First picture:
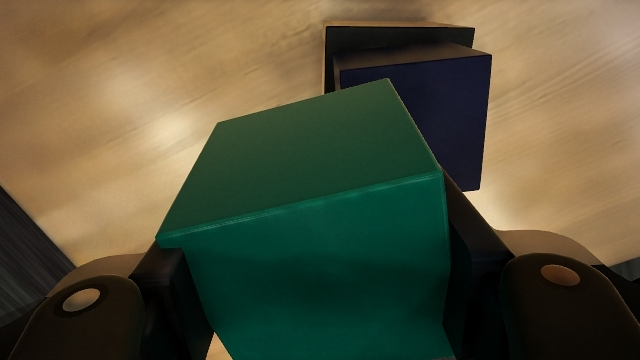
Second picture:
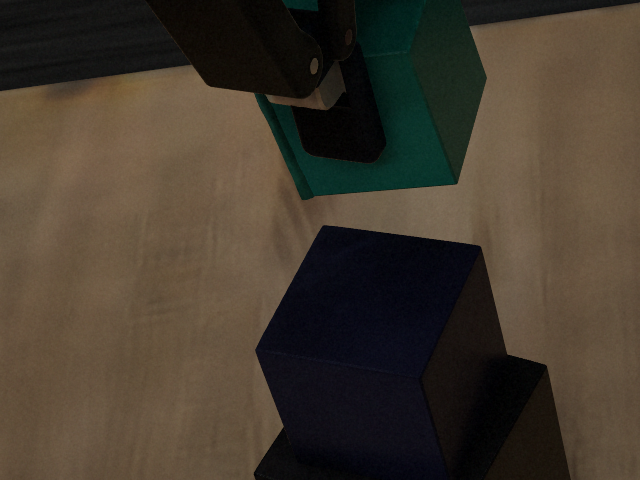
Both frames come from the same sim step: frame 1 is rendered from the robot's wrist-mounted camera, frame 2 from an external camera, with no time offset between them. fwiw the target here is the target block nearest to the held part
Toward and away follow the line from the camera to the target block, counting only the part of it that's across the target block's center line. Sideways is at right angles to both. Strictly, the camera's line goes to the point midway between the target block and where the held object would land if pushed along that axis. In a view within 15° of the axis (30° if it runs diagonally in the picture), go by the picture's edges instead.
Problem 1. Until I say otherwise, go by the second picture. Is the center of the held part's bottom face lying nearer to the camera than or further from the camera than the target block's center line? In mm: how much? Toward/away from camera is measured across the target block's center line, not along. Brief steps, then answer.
The second picture: leading end at (394, 138), target block at (368, 296)
The first picture: leading end at (324, 175), target block at (415, 135)
Let g be the gap along the axis, d the offset away from the second picture's camera, and s the offset to the right in the second picture
s ≈ 18.7 mm
In the second picture it looks 39.3 mm out along the axis: 0.71 g + 0.7 d - 0.02 s = 39.3
In the first picture it looks -25.9 mm across the axis (right is positive): -1.0 d + 0.05 s = -25.9
Solving: g = 29.4 mm, d = 26.8 mm
Answer: 26.8 mm further

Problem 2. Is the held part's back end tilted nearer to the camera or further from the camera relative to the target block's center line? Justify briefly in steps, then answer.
Leading end at (394, 138)
20 mm back along its center line: (372, 82)
If it were straight, that would be at (379, 83)
The difference has a component of 3.3 px further from the camera
At about 2.33 px/mm, that's 3.3 / 2.33 = 1.4 mm
Its back end leans asin(1.4 / 20) = 4° that way, so its leading end points nearer to the camera
Answer: further

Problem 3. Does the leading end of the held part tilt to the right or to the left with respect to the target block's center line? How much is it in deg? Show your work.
Leading end at (394, 138)
20 mm back along its center line: (372, 82)
If it were straight, that would be at (379, 83)
The difference has a component of 6.7 px to the left
At about 3.75 px/mm, that's 6.7 / 3.75 = 1.8 mm
Its back end leans asin(1.8 / 20) = 5° that way, so its leading end points to the right
Answer: 5 degrees right

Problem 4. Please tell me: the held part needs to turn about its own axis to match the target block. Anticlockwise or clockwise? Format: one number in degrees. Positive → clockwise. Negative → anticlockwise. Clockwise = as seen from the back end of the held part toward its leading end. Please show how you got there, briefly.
Across its leading end, its midline runs from (318, 146) to (473, 131)
Matched to the target block, that would run from (322, 137) to (469, 140)
So it's rolled about 9° anticlockwise
Answer: 9

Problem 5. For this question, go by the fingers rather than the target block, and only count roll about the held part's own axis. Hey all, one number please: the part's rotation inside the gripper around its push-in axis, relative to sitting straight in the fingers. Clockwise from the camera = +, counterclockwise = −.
-11°
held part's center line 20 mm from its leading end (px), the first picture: (326, 220)
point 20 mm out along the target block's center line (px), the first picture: (431, 156)
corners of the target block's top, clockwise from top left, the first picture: (338, 69), (494, 53), (481, 191), (348, 204)
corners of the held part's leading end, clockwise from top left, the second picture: (337, 94), (488, 77), (457, 187), (298, 201)
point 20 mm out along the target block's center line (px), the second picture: (353, 245)
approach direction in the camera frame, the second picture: [0.23, 0.70, 0.68]
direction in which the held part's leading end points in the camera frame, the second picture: [0.32, 0.72, 0.62]
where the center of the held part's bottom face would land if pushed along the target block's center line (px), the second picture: (414, 214)
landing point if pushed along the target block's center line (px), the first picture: (321, 140)
